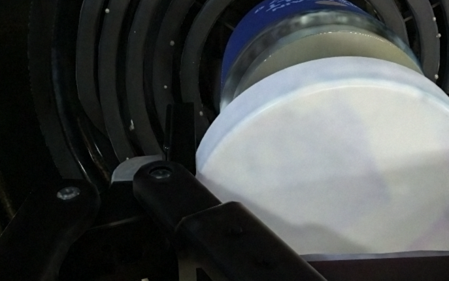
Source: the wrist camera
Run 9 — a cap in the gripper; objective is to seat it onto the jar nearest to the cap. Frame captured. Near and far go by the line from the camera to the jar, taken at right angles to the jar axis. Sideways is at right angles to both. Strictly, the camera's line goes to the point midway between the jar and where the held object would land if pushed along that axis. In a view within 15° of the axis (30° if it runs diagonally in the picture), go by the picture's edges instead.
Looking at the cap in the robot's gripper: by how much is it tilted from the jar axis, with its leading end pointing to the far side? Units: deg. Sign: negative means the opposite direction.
-14
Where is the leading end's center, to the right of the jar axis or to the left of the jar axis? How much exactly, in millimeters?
6.7 mm left
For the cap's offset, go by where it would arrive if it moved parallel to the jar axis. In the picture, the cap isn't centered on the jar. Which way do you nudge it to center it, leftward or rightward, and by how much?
Rightward, 6.7 mm
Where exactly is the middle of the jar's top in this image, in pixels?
(332, 133)
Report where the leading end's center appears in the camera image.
(327, 181)
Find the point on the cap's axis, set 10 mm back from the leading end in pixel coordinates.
(336, 207)
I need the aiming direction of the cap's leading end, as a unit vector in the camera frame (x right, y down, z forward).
[-0.03, -0.51, 0.86]
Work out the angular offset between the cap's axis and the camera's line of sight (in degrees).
38
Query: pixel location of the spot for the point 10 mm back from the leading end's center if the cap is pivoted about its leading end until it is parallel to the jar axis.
(334, 198)
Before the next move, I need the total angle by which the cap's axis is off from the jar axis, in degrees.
14
